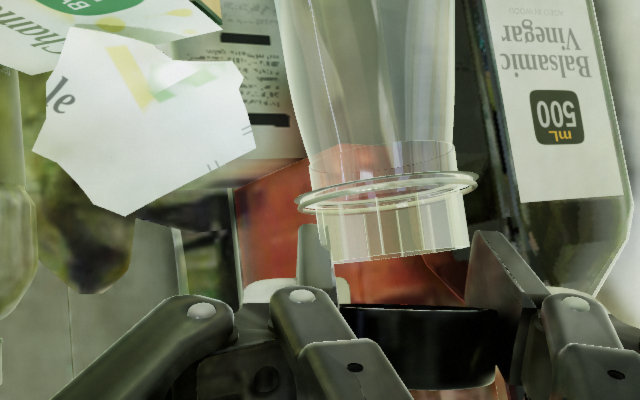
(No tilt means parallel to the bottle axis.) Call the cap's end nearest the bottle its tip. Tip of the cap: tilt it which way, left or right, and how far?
8° to the left
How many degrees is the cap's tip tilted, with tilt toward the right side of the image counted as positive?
8°
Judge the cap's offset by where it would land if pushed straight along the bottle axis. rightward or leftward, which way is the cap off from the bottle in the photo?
rightward
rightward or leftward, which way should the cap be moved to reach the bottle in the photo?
leftward
